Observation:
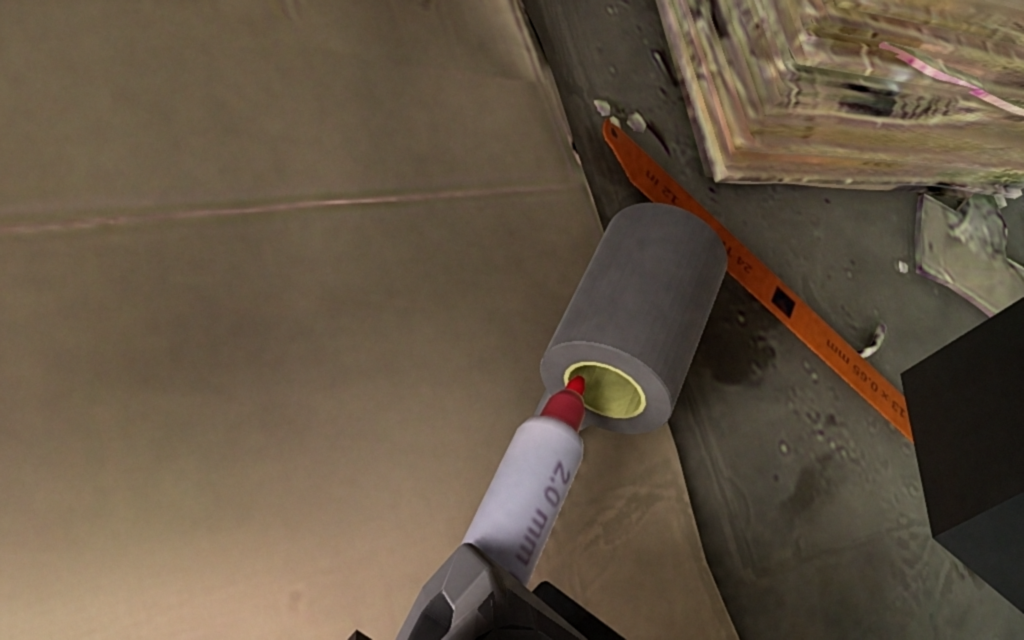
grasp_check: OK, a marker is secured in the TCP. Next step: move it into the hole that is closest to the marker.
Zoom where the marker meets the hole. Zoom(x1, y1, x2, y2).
zoom(330, 240, 720, 630)
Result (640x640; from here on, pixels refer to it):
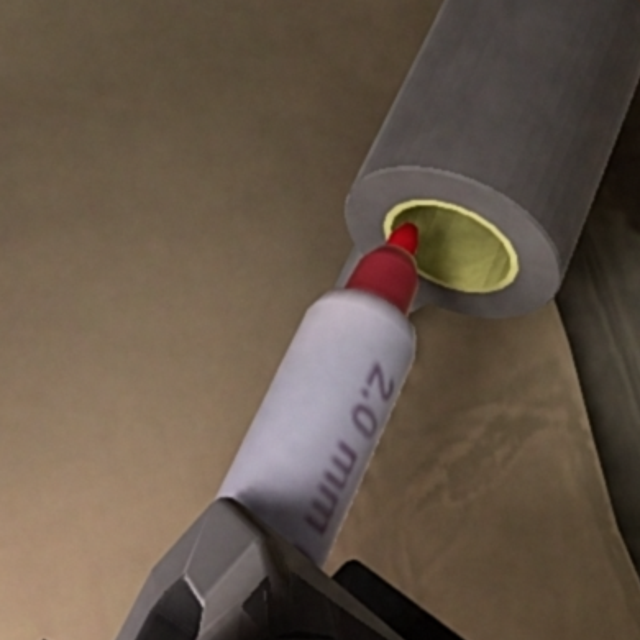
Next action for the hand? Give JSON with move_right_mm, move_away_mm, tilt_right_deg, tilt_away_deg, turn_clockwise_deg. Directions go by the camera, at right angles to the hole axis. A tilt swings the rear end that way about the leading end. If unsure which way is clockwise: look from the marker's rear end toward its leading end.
{"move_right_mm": 6.4, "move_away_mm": 3.4, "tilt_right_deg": 0, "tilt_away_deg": -1, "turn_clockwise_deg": 0}
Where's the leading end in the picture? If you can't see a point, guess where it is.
(411, 225)
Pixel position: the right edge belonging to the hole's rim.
(508, 274)
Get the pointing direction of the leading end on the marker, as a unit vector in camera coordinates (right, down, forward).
[0.39, -0.73, 0.56]
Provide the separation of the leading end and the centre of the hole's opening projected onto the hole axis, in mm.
2
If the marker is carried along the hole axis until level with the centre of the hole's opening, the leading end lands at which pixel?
(415, 216)
